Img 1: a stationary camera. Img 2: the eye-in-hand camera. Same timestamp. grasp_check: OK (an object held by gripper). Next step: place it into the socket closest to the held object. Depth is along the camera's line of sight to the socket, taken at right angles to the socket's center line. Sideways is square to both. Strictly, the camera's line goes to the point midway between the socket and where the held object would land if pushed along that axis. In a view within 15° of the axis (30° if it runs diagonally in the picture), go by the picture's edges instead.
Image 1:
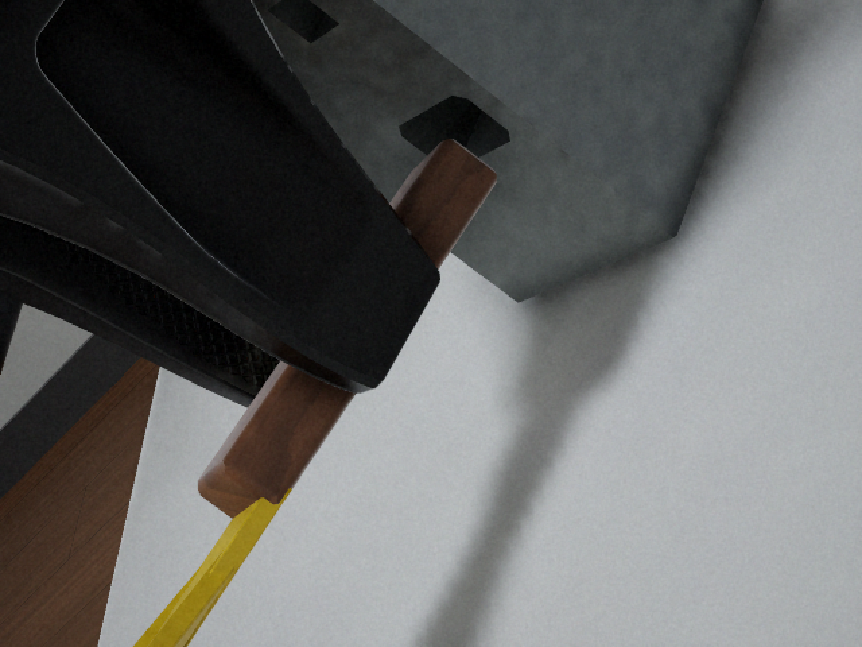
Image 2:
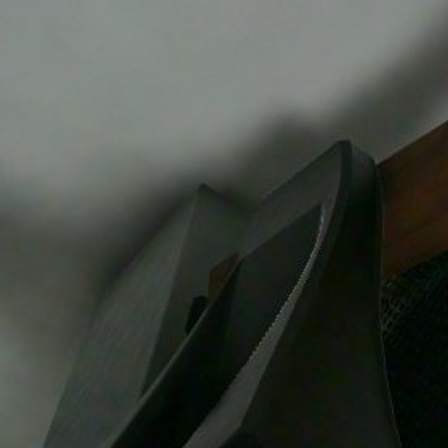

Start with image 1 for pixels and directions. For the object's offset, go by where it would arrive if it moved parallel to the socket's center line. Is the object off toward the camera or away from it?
toward
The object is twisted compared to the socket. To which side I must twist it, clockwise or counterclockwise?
Clockwise
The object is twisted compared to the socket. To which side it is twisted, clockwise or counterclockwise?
Counterclockwise
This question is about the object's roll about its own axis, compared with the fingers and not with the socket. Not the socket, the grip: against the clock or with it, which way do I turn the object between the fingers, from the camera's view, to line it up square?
with
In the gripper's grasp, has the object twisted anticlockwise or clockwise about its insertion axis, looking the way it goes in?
Anticlockwise
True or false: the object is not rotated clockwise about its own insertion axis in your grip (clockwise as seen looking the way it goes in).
True
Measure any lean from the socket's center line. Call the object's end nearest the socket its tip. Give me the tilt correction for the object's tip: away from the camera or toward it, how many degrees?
Away from the camera, 4°
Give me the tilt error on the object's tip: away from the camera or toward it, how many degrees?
Toward the camera, 4°
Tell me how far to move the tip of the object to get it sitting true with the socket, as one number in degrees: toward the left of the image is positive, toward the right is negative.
9°
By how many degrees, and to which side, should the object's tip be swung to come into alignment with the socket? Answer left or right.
9 degrees, left
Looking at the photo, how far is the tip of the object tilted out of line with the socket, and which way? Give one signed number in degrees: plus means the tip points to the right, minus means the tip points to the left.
9°
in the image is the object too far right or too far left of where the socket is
too far right
